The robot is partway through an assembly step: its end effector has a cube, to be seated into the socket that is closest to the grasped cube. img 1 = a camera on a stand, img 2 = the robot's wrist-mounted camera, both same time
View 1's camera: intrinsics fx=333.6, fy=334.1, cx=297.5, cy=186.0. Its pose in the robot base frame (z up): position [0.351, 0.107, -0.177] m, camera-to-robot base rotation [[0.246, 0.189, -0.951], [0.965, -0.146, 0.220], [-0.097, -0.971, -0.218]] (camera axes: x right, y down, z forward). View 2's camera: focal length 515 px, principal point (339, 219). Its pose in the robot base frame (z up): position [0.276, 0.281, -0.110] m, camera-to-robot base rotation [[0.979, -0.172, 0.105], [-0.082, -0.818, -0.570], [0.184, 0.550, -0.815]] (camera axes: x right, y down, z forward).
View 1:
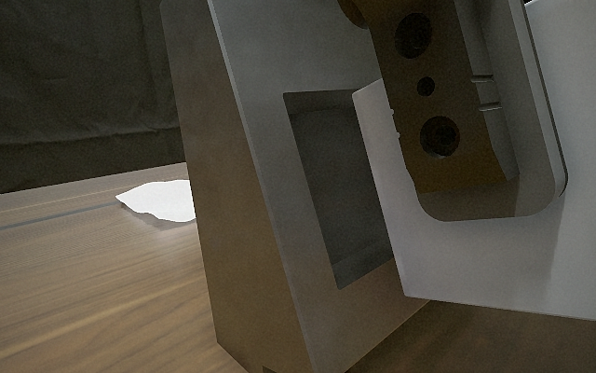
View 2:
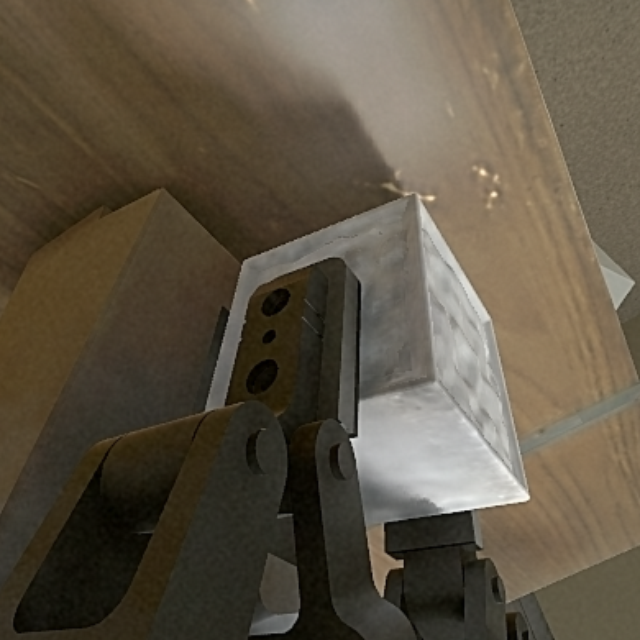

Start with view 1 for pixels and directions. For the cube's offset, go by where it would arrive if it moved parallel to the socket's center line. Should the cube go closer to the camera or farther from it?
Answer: Closer

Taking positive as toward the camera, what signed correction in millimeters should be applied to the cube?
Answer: +9.3 mm

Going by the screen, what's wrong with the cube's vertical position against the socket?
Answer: It's low

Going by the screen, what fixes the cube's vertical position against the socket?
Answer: Bring it higher

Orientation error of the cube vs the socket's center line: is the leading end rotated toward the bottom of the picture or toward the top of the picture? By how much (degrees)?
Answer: Up, 1°

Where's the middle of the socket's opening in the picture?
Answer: (376, 171)

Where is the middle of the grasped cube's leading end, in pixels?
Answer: (433, 175)

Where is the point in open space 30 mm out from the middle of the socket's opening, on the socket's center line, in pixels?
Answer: (477, 144)

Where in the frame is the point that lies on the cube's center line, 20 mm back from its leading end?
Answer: (508, 159)

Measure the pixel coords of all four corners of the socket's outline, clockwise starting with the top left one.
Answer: (281, 92), (403, 86), (443, 227), (338, 291)

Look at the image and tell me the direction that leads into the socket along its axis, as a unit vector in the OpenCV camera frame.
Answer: [-0.60, 0.17, 0.78]

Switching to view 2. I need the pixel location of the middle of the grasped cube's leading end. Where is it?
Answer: (284, 392)

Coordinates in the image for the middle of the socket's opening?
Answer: (264, 435)

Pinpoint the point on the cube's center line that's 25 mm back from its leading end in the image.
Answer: (368, 369)

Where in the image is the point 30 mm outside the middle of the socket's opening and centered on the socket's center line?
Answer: (359, 413)

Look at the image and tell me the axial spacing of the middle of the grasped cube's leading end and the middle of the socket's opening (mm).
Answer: 12.3 mm

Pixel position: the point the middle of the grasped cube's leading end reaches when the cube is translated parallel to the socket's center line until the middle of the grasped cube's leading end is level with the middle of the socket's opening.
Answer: (248, 401)

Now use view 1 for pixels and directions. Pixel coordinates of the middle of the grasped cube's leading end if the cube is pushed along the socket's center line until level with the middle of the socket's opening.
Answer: (398, 182)

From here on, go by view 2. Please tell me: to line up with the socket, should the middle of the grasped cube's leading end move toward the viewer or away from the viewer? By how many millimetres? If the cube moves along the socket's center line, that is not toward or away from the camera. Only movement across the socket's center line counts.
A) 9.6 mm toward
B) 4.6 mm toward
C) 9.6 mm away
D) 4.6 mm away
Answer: D

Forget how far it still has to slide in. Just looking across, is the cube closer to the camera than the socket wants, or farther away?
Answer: closer

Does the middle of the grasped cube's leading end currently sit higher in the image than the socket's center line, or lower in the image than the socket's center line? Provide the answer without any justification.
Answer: Higher

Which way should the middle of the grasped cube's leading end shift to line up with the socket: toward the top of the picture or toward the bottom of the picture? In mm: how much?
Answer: Down, 9.5 mm

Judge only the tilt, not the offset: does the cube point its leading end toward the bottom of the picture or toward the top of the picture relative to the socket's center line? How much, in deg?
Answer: 0°
